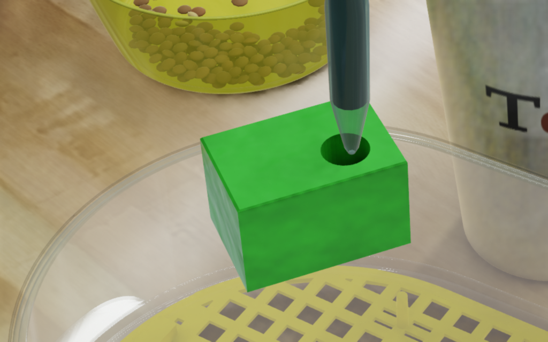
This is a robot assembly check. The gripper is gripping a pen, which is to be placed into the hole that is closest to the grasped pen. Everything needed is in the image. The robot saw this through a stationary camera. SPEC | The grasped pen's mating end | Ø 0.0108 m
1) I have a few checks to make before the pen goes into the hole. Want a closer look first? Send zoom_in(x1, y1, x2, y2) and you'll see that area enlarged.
zoom_in(270, 10, 450, 190)
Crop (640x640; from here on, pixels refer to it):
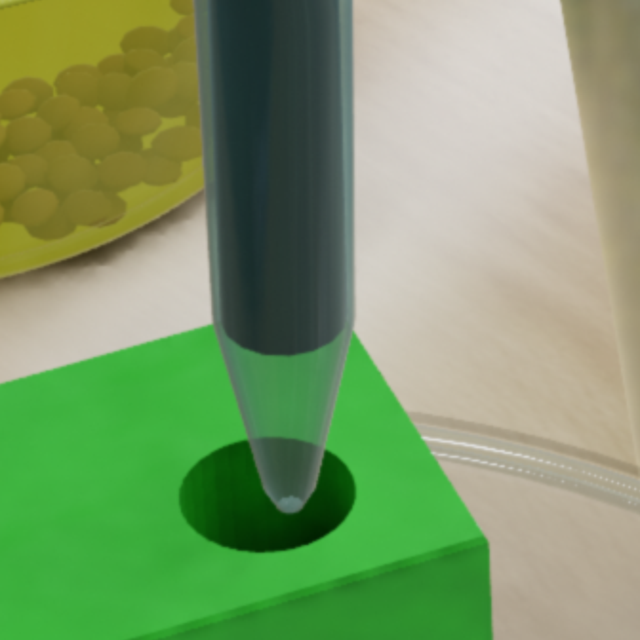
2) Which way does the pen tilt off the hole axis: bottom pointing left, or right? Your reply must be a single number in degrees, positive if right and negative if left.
-1.4
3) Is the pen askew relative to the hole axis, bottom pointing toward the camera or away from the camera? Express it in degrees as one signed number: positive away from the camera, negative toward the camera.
-1.1
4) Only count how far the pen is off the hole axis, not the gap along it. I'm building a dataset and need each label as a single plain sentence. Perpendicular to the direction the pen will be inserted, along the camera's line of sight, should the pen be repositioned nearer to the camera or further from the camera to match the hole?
It should be repositioned further from the camera.
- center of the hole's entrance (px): (267, 494)
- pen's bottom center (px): (290, 504)
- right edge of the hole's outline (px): (356, 488)
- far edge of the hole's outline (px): (263, 437)
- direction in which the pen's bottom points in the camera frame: [0.05, 0.76, 0.64]
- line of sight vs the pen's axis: 50.4°
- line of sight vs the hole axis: 49.4°
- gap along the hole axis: 2.4 mm
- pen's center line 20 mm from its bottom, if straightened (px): (276, 299)
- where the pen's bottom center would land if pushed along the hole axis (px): (291, 528)
